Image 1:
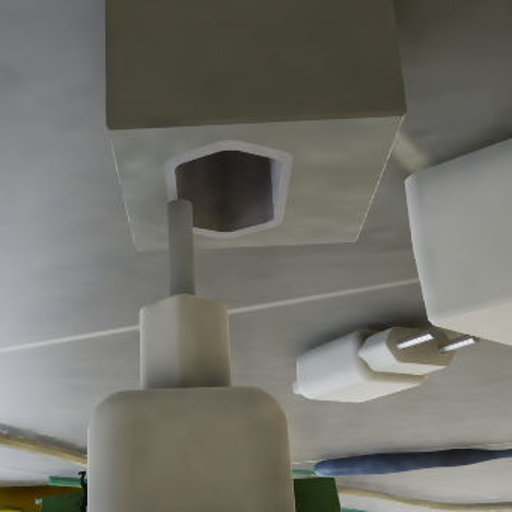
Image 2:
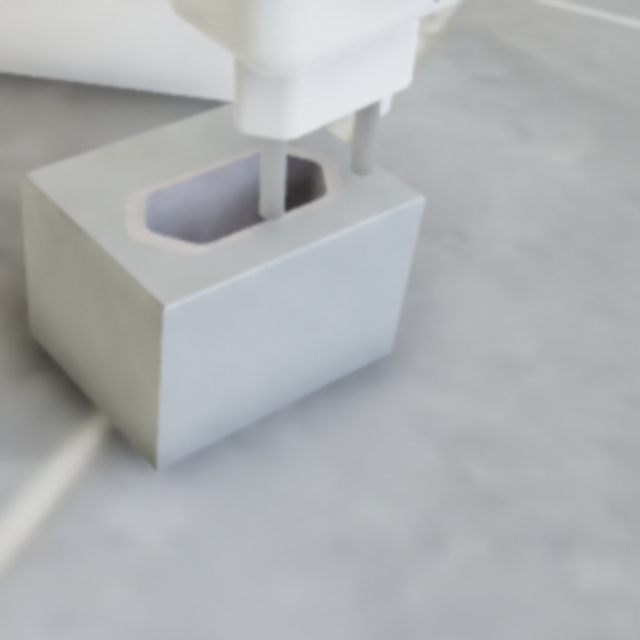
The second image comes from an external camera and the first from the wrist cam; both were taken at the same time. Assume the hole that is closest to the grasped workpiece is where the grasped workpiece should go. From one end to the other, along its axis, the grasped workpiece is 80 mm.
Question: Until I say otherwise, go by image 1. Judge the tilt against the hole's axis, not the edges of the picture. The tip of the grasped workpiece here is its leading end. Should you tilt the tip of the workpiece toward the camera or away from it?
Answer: toward

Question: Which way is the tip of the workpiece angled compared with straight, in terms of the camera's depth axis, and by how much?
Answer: Away from the camera, 6°

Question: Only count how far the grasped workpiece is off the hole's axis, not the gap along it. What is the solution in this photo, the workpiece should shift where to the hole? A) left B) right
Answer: B

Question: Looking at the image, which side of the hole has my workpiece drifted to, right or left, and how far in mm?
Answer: Left, 8 mm

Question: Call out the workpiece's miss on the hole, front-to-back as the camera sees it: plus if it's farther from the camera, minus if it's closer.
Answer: +10 mm

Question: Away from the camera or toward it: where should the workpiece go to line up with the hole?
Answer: Toward it

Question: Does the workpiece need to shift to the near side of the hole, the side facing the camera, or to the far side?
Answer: near
